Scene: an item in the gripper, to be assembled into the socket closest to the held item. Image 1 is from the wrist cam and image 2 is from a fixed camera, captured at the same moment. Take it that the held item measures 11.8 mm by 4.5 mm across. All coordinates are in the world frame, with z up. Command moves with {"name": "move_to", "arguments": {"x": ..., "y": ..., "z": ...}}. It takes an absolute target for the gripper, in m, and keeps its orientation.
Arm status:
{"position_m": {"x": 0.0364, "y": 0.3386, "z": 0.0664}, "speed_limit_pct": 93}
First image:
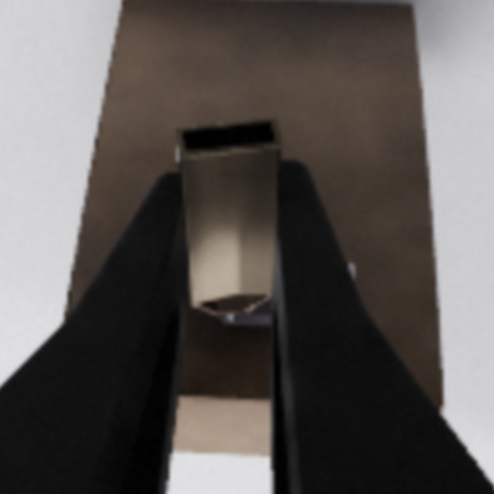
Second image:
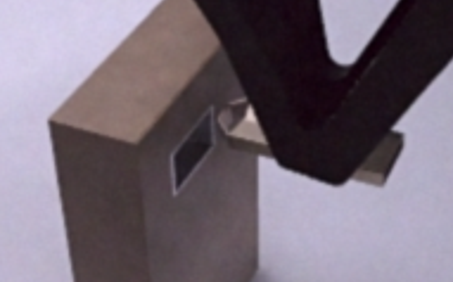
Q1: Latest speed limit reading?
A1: 93%
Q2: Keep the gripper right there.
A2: {"name": "move_to", "arguments": {"x": 0.0364, "y": 0.3386, "z": 0.0664}}
